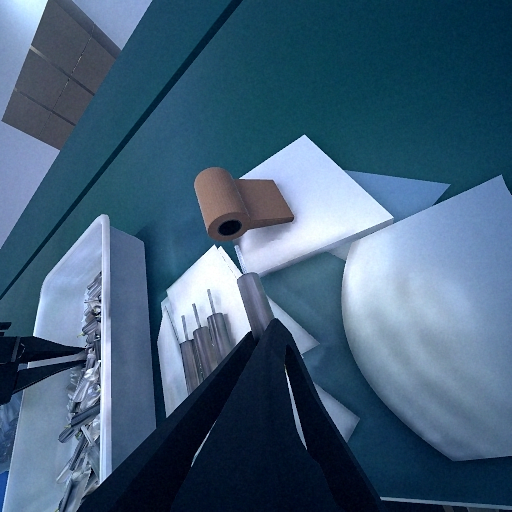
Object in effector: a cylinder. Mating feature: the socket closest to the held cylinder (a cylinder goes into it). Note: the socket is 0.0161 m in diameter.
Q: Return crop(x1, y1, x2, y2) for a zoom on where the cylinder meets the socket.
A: crop(190, 210, 310, 330)
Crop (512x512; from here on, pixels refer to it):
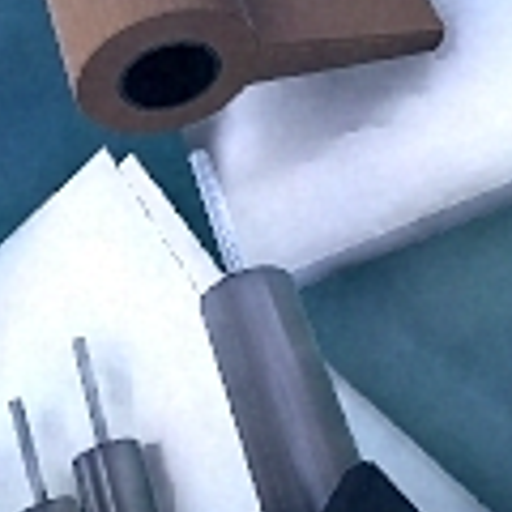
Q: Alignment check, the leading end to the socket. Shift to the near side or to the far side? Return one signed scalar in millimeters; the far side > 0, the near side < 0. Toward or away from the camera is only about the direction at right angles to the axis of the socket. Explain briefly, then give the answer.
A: Leading end at x=198, y=154, socket at x=170, y=77
Gap along the axis ≈ 15.2 mm
Pushed straight in, it lands at x=173, y=84
Its miss has a component of 7.6 px to the far side
Scale that way ≈ 3.5 px/mm
Offset = 7.6 / 3.5 = 2.2 mm
So: -2.2
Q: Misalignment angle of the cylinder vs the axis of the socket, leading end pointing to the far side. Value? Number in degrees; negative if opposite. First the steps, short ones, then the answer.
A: If it were straight, the cylinder would be seen about 59° from end-on
It's seen about 54° from end-on
Its tail end leans 59 - 54 = 5° to the near side, so its leading end points to the far side
So: 5
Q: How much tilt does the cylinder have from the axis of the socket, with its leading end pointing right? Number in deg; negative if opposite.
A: 1
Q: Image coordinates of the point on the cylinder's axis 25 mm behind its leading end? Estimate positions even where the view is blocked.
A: x=242, y=282
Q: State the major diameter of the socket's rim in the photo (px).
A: 95
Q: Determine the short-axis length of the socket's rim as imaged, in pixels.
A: 57
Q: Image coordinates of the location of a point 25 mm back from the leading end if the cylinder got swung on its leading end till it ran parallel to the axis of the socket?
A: x=246, y=287
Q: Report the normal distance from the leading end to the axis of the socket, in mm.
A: 2.2
